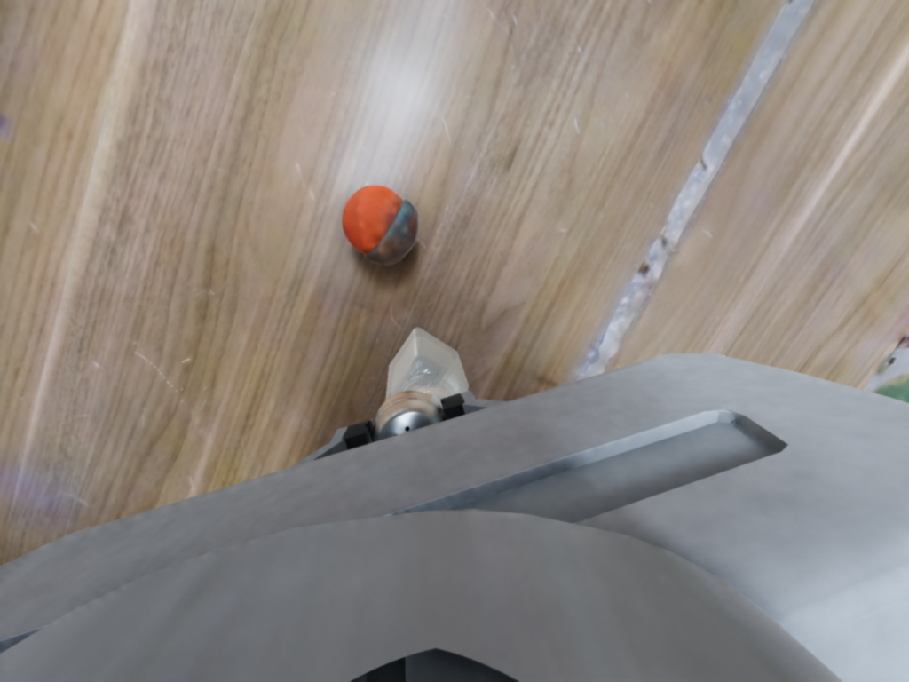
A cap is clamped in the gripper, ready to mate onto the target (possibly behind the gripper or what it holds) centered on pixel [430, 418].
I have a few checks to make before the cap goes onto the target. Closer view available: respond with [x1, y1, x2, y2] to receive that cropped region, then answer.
[330, 340, 490, 500]
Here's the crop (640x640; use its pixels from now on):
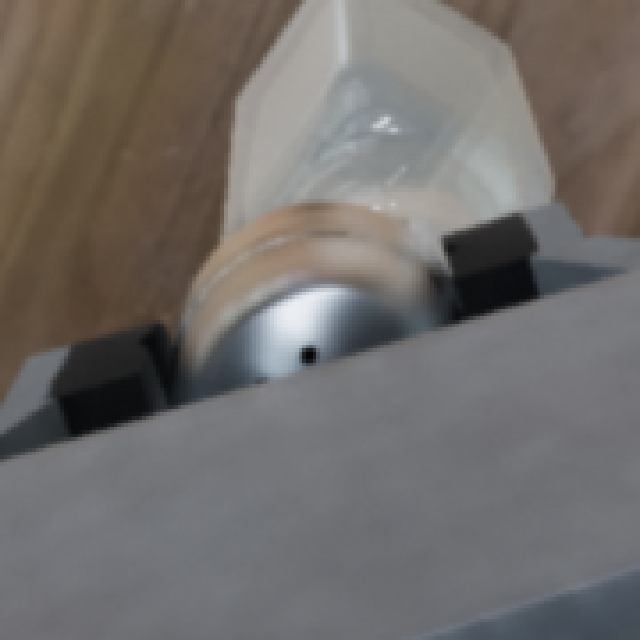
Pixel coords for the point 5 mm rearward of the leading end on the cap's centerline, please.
(323, 354)
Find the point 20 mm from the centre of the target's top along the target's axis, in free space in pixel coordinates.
(411, 405)
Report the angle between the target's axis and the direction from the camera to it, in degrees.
28.2
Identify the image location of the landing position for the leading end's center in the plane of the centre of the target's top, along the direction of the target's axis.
(323, 316)
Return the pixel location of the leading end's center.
(323, 337)
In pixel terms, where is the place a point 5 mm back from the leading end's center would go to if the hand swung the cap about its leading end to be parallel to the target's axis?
(323, 359)
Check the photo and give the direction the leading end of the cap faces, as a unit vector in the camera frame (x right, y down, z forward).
[-0.14, -0.12, 0.98]
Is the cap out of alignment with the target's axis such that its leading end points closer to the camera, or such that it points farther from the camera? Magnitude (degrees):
7.3° farther
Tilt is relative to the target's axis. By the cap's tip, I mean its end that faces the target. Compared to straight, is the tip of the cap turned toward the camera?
No
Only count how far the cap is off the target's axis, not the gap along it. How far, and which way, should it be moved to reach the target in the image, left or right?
9 mm right
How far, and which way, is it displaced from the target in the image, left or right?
9 mm left
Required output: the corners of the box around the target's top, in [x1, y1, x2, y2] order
[275, 200, 522, 423]
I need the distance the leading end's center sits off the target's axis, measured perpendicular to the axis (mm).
9
